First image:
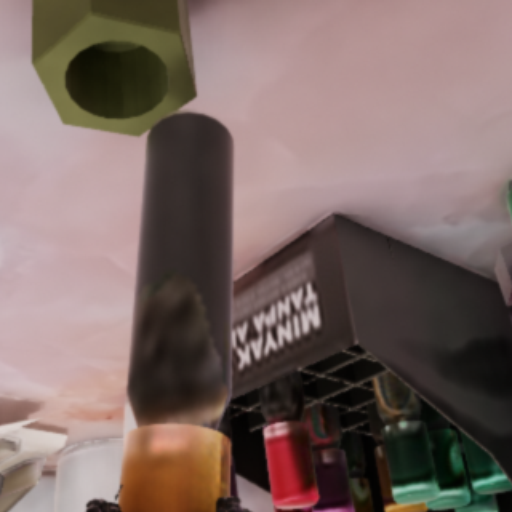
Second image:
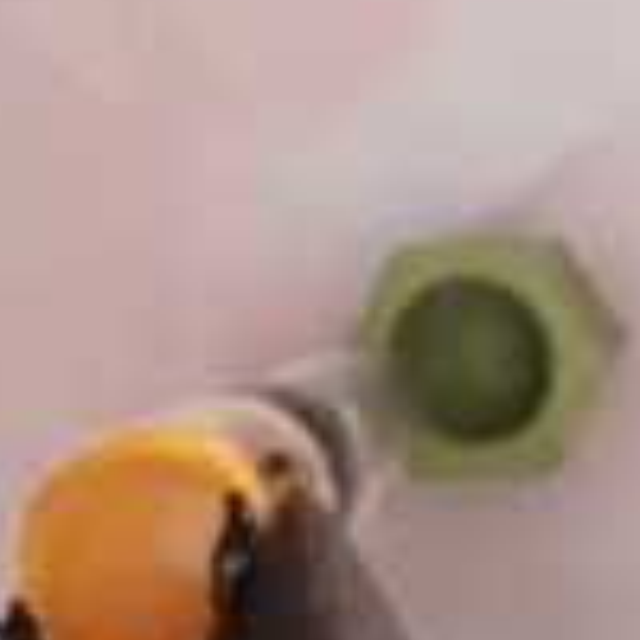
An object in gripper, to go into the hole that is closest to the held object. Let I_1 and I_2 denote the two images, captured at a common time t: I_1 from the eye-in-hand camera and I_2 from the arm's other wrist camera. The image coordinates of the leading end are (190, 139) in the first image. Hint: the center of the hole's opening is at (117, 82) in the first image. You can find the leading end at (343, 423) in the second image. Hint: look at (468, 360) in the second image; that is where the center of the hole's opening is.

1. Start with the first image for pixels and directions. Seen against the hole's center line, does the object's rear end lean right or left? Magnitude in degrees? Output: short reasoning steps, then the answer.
Leading end at (190, 139)
50 mm back along its center line: (178, 387)
If it were straight, that would be at (214, 390)
The difference has a component of 36.5 px left
At about 6.32 px/mm, that's 36.5 / 6.32 = 5.8 mm
Its rear end leans asin(5.8 / 50) = 7° that way, so its leading end points right
Answer: left, 7 degrees

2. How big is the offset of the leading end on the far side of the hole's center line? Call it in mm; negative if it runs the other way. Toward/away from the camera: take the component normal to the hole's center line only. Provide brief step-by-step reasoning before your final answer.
Leading end at (190, 139), hole at (117, 82)
Gap along the axis ≈ 15.9 mm
Pushed straight in, it lands at (184, 74)
Its miss has a component of 4.2 px toward the camera
Scale that way ≈ 3.88 px/mm
Offset = 4.2 / 3.88 = 1.1 mm
Answer: -1.1

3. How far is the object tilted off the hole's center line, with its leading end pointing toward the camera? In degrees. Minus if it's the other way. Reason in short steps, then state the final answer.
If it were straight, the object would be seen about 50° from end-on
It's seen about 48° from end-on
Its rear end leans 50 - 48 = 2° toward the camera, so its leading end points away from the camera
Answer: -2

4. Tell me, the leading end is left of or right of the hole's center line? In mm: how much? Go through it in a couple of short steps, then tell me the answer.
Leading end at (190, 139), hole at (117, 82)
Gap along the axis ≈ 15.9 mm
Pushed straight in, it lands at (184, 74)
Its miss has a component of 67.2 px right
Scale that way ≈ 5.14 px/mm
Offset = 67.2 / 5.14 = 13.1 mm
Answer: right, 13.1 mm
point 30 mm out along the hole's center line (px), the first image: (123, 211)
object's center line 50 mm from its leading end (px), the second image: (257, 484)
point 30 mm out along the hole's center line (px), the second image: (415, 382)
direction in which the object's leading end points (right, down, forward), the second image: [0.20, 0.16, 0.97]
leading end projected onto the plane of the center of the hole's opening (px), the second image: (377, 408)
